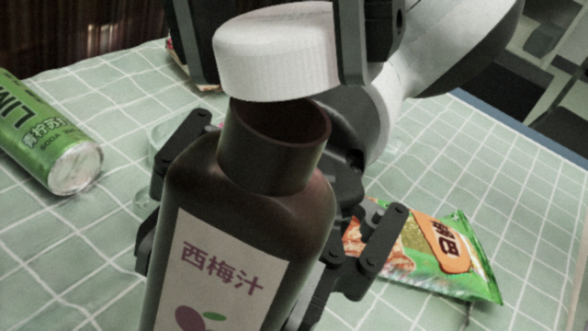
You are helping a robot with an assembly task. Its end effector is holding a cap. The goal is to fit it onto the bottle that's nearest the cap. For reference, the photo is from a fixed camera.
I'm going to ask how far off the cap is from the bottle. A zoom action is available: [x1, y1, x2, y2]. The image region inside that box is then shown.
[170, 0, 410, 240]
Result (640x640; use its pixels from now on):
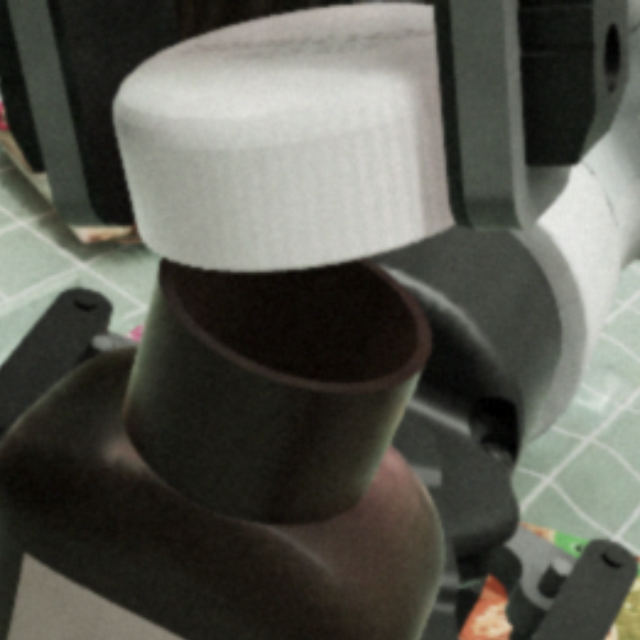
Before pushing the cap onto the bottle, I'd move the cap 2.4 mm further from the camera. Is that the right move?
Not yet. Swing the cap's upper end 27° to the right and 5° nearer to the camera, pivoting on its lower end. Then make that move, and slide it straight on.
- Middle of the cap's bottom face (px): (321, 195)
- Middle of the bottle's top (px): (297, 301)
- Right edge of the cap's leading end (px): (506, 174)
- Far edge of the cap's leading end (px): (348, 134)
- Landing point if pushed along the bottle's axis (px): (283, 307)
